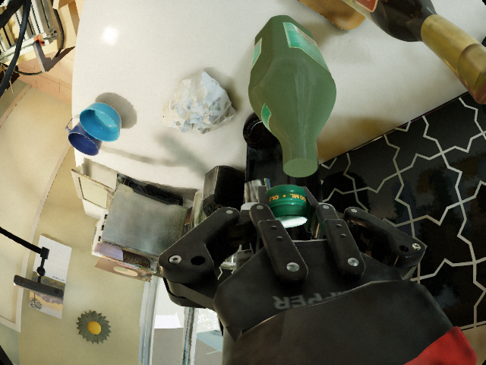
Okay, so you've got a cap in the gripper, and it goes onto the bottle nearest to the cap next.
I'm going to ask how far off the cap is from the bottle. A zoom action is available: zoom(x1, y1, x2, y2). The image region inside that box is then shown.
zoom(250, 140, 350, 240)
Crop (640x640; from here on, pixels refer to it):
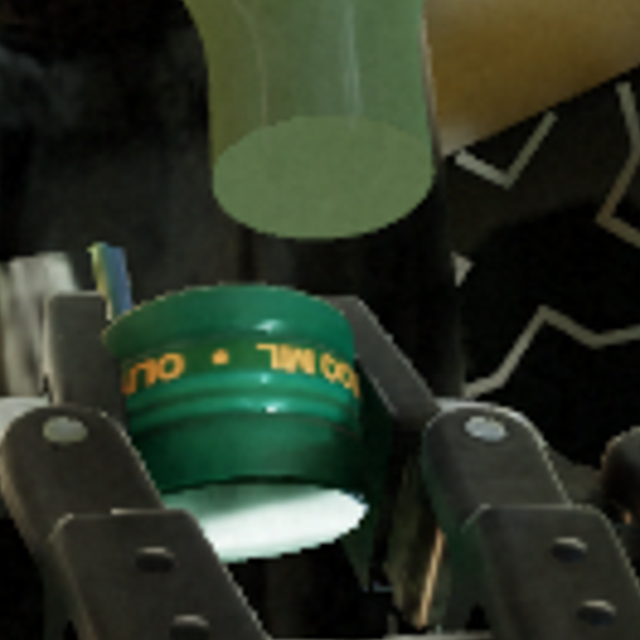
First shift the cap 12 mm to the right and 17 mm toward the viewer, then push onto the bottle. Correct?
No. Swing the cap's back end 3.8 deg to the left, pivoting on its leading end. Then make that move, and slide it straight on.
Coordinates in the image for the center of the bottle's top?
(323, 181)
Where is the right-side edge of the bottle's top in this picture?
(434, 177)
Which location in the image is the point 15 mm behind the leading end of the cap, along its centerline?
(232, 457)
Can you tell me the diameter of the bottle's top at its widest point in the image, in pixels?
223
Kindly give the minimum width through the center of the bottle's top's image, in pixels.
123
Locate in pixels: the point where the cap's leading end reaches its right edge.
(352, 327)
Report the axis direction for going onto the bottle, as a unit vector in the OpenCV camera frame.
[0.09, -0.87, 0.48]
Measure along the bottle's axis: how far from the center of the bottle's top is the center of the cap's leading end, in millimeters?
11 mm
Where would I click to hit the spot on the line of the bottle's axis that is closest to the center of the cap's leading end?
(328, 266)
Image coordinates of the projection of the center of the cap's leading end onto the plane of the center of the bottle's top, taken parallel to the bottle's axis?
(222, 260)
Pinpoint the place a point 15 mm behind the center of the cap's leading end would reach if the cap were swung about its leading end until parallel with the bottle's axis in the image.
(223, 456)
